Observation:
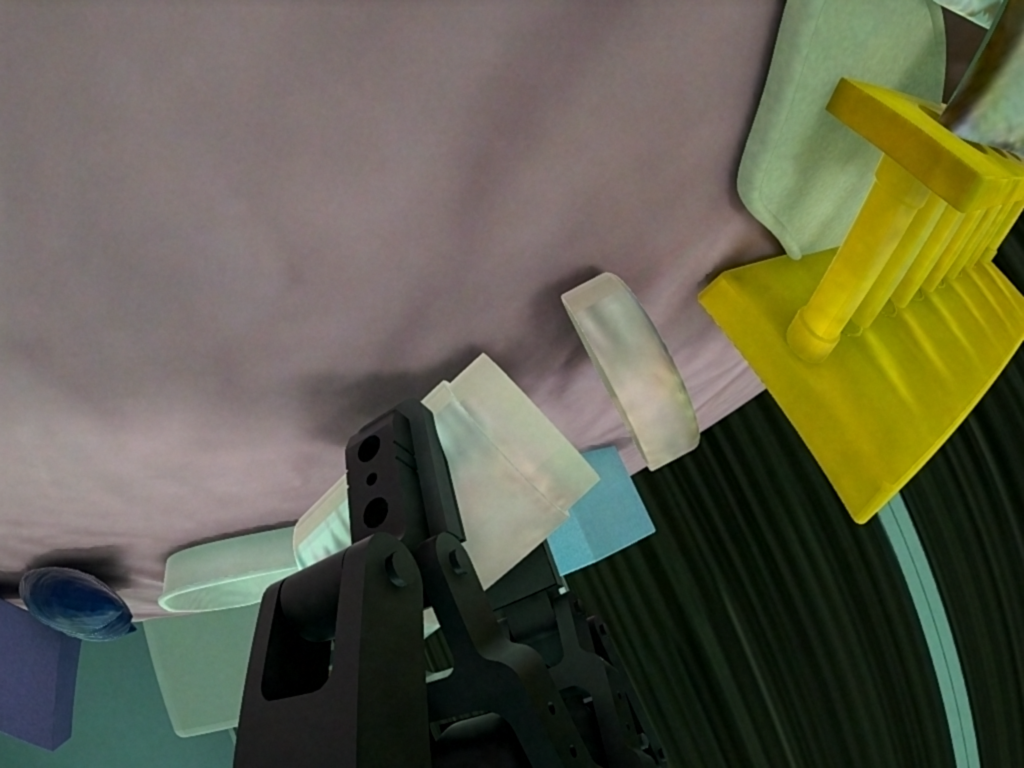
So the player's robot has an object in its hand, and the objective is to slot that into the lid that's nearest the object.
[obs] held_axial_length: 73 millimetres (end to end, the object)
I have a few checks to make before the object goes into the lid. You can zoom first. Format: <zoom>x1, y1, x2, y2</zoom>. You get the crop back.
<zoom>400, 210, 740, 550</zoom>
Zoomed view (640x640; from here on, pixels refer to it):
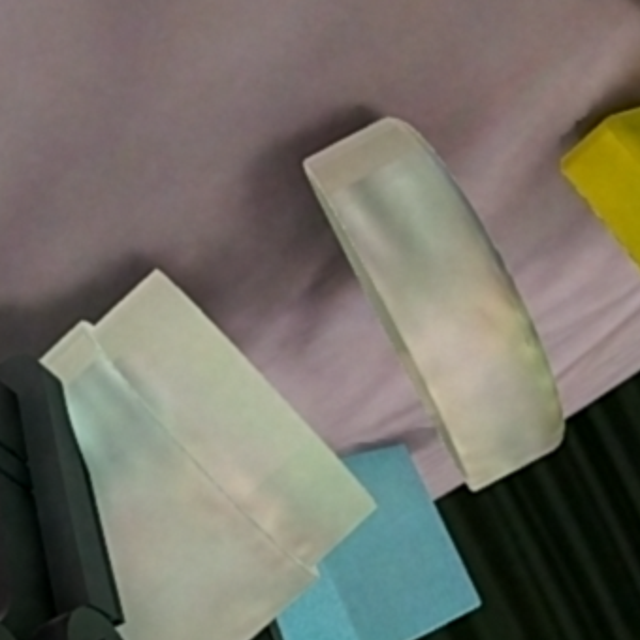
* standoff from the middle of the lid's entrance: 19 mm
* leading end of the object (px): (266, 388)
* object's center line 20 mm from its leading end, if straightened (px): (146, 448)

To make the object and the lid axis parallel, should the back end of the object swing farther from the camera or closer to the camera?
farther

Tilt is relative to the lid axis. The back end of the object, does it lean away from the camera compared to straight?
No
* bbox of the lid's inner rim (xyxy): [307, 172, 467, 481]
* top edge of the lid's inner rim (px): (307, 173)
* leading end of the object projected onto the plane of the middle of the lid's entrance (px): (386, 326)
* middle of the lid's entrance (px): (388, 326)
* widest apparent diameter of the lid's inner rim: 348 px
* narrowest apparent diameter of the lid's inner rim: 13 px
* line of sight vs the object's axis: 88°
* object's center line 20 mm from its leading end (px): (164, 482)
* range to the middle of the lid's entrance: 12.0 cm
